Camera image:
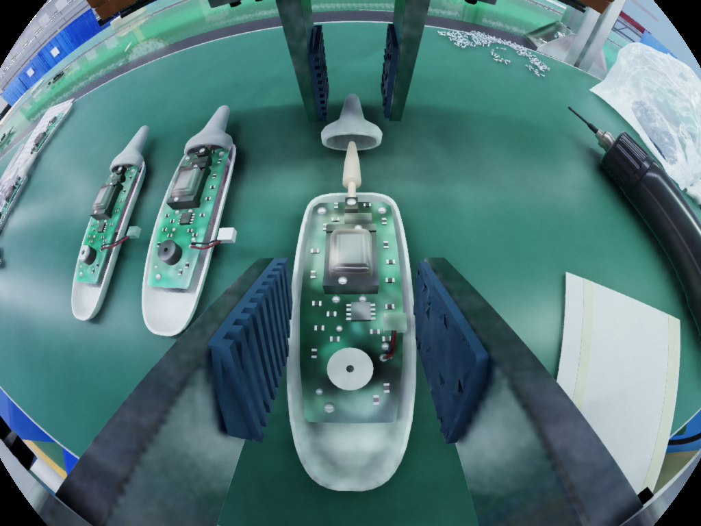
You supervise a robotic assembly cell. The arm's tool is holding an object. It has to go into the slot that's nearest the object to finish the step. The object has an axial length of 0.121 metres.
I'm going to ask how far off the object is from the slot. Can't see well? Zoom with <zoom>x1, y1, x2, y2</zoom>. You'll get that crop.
<zoom>290, 100, 390, 200</zoom>
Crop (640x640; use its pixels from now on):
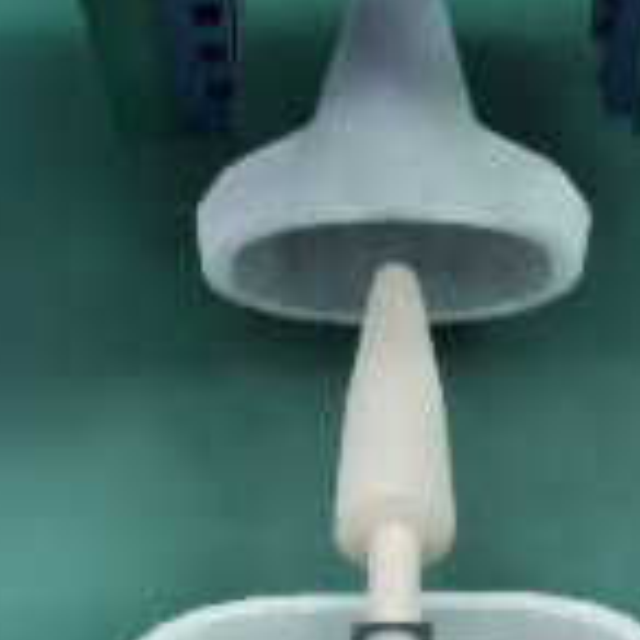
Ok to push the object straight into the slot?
Not yet. Swing the object's back end 8.5 degrees to the far side, pivoting on its leading end. Move the object 2.3 mm to the far side. Then push it straight in.
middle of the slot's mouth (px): (391, 267)
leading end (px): (395, 279)
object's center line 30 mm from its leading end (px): (394, 604)
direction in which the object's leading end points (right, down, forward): [0.01, -0.88, 0.48]
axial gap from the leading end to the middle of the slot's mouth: 3.5 mm
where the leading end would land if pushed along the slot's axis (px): (396, 243)
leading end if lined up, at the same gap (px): (391, 302)
